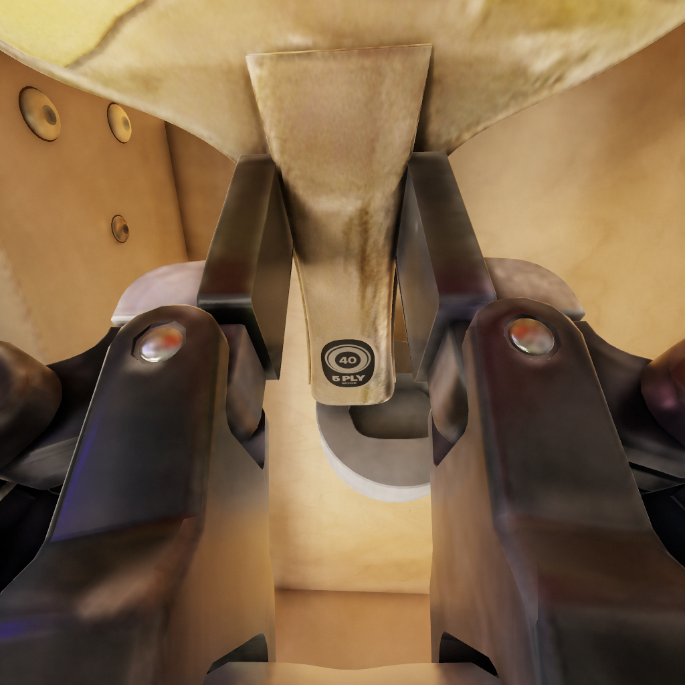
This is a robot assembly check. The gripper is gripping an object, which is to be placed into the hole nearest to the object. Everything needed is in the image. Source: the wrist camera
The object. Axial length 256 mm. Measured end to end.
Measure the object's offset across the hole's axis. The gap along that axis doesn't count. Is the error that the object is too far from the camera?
Yes

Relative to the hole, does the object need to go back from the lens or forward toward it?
Forward toward the lens, 4.0 mm.

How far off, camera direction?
4.0 mm too far from the camera.

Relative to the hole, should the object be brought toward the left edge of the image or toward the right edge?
It should be brought toward the right edge.
